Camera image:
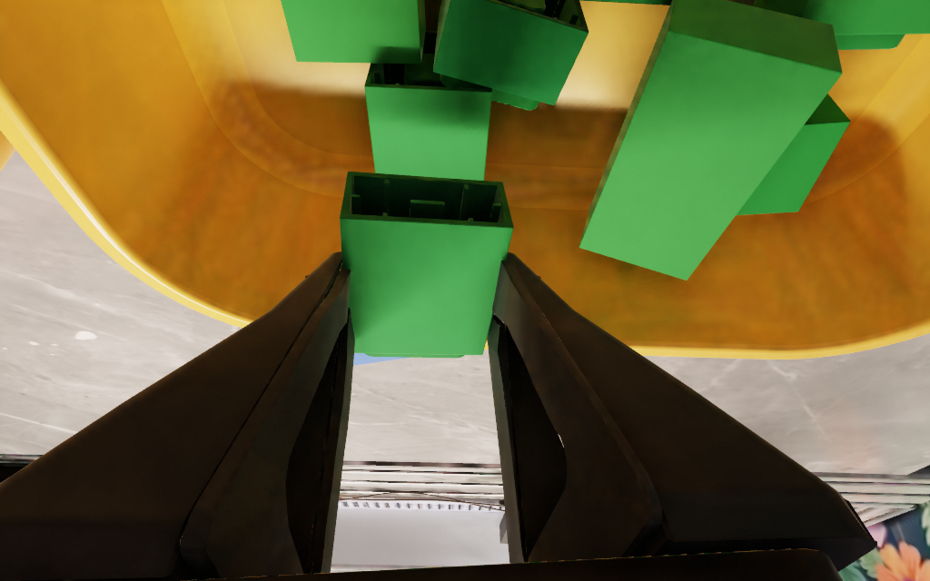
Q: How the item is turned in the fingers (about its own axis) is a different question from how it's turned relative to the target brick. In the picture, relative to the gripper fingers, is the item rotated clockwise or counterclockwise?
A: It's rotated clockwise.
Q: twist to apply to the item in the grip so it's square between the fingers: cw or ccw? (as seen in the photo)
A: ccw
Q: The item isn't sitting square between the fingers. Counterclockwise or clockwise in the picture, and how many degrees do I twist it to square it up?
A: Counterclockwise, 2°
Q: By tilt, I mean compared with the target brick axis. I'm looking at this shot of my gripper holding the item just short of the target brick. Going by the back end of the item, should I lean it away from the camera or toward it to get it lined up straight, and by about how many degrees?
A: Away from the camera, 8°
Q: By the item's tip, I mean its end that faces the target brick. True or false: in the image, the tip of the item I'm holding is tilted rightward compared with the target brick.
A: False
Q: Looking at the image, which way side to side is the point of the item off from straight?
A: Left
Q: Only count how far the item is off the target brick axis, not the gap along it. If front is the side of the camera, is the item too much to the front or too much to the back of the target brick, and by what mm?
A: Too much to the front, 0.7 mm.
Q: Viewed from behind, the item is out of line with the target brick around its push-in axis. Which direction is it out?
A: Clockwise
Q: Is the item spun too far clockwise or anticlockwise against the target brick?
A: clockwise
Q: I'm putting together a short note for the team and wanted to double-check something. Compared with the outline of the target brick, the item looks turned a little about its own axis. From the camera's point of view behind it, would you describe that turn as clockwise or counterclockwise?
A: Clockwise
